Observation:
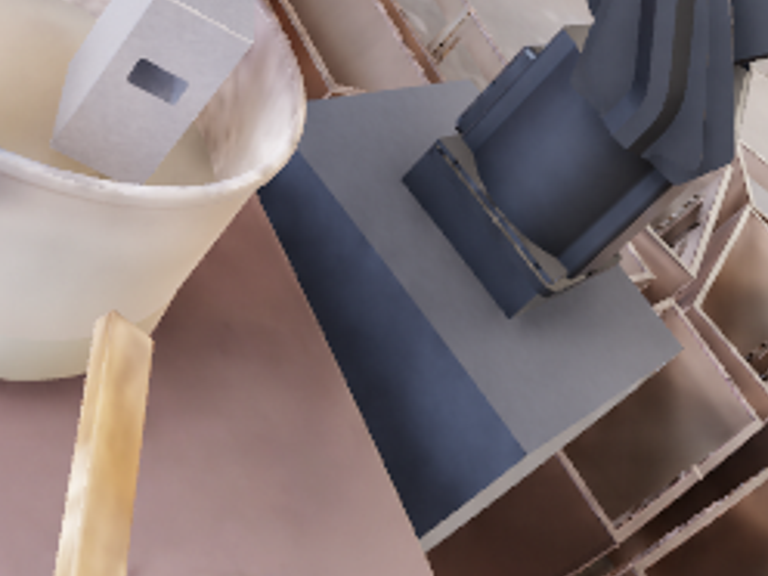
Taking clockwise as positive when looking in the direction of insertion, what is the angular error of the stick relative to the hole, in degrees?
14°

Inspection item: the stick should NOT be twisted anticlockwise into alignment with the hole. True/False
False

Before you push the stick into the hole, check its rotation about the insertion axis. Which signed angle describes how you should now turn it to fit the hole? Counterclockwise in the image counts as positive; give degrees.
+14°
